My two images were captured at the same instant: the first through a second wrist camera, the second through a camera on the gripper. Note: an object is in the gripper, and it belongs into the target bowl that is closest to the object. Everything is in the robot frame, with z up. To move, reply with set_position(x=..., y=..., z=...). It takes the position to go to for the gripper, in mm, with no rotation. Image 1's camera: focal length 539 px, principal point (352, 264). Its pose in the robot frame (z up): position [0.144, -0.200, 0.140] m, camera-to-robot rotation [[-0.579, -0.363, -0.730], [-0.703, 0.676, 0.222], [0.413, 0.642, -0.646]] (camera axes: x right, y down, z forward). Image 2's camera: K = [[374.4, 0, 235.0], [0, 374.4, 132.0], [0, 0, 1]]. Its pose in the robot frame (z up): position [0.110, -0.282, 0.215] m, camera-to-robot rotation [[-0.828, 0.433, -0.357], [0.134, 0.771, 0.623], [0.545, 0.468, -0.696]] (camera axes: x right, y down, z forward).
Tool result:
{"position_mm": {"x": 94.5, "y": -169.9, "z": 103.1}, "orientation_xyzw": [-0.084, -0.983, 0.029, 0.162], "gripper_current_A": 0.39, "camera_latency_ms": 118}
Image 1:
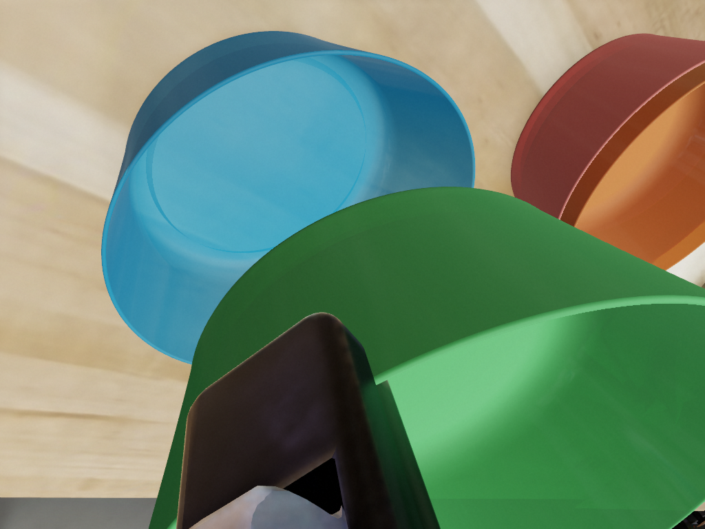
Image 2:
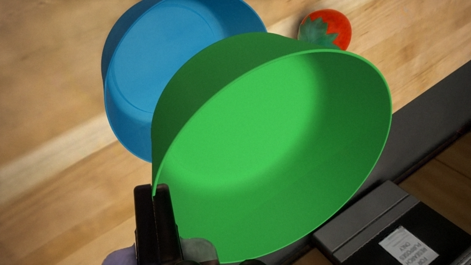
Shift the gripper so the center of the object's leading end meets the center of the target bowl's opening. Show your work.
Now at {"x": 94.5, "y": -169.9, "z": 103.1}
Move by {"x": -2.0, "y": 4.8, "z": -51.3}
x: 94.5 - 2.0 = 92.5
y: -169.9 + 4.8 = -165.1
z: 103.1 - 51.3 = 51.8
So: set_position(x=92.5, y=-165.1, z=51.8)
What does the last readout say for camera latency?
118 ms
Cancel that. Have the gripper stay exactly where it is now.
set_position(x=94.5, y=-169.9, z=103.1)
